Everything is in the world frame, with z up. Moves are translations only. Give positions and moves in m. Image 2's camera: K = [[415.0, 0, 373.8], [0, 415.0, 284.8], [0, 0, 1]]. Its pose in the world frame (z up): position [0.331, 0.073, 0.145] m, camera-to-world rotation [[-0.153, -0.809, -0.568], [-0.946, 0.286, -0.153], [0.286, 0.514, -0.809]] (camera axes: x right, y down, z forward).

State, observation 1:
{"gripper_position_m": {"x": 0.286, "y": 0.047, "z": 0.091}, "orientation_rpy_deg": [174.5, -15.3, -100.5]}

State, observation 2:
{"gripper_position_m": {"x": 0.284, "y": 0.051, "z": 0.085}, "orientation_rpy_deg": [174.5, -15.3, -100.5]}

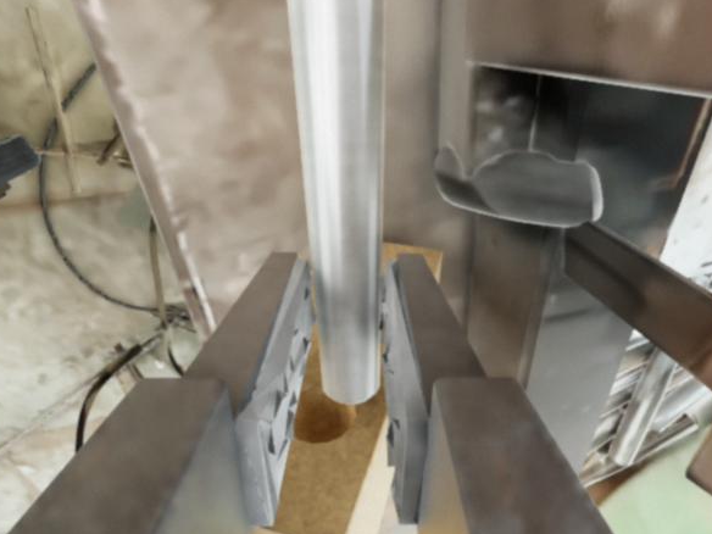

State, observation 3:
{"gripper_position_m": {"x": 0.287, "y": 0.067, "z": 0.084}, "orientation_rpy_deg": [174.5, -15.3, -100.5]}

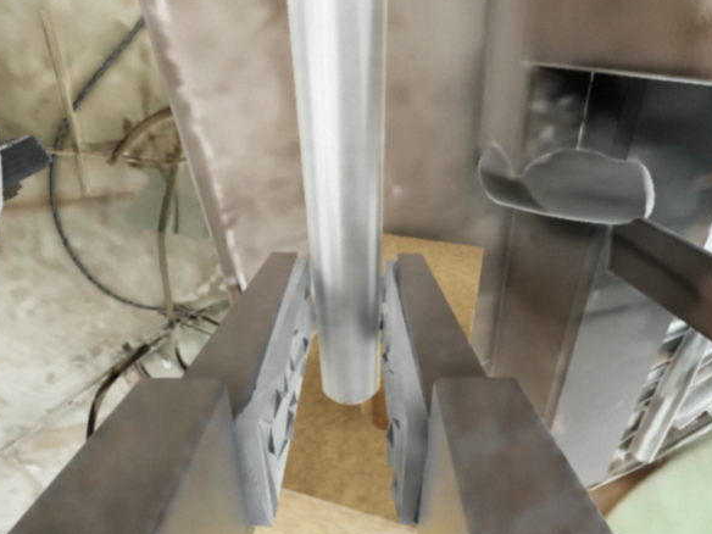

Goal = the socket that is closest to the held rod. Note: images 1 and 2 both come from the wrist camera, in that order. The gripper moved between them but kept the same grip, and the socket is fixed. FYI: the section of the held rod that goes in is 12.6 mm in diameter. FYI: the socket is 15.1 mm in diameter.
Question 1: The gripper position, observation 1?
{"x": 0.286, "y": 0.047, "z": 0.091}

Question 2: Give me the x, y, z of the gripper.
{"x": 0.287, "y": 0.067, "z": 0.084}
